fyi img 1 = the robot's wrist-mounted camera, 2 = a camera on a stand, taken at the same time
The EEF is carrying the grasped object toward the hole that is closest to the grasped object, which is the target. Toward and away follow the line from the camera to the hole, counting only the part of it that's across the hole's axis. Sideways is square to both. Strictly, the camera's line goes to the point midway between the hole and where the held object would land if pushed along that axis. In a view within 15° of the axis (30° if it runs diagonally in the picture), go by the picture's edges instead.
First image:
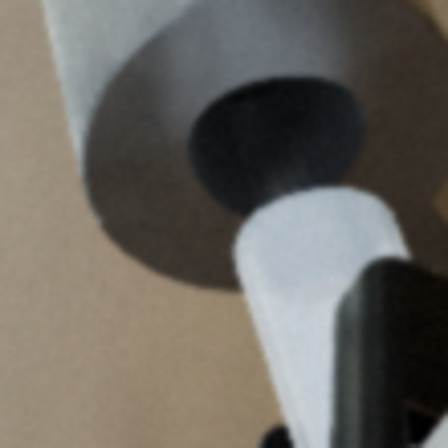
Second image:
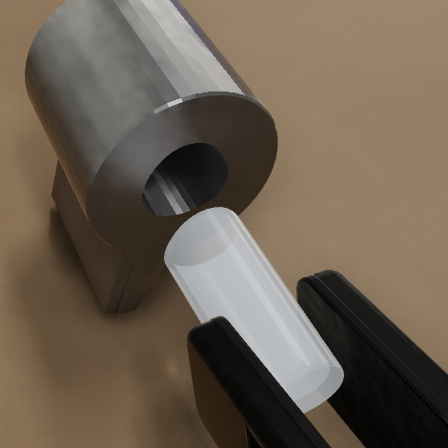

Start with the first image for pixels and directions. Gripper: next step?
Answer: Move the grasped object 3.1 mm to the near side. Then push it straight in.
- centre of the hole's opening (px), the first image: (277, 147)
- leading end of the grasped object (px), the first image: (314, 249)
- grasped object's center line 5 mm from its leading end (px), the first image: (326, 283)
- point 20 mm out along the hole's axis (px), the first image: (323, 279)
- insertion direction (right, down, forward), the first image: [-0.18, -0.67, 0.72]
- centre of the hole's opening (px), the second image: (186, 181)
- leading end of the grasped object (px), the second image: (203, 240)
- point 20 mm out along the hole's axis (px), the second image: (234, 258)
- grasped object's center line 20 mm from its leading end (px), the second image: (258, 324)
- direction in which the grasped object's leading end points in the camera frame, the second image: [-0.40, -0.70, 0.59]
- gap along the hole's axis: 12.5 mm
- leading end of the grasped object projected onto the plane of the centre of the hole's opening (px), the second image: (175, 193)
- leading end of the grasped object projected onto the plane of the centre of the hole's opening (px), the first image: (286, 169)
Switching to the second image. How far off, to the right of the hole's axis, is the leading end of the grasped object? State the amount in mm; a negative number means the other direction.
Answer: -2.8
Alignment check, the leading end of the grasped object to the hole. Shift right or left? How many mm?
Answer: 2.8 mm right
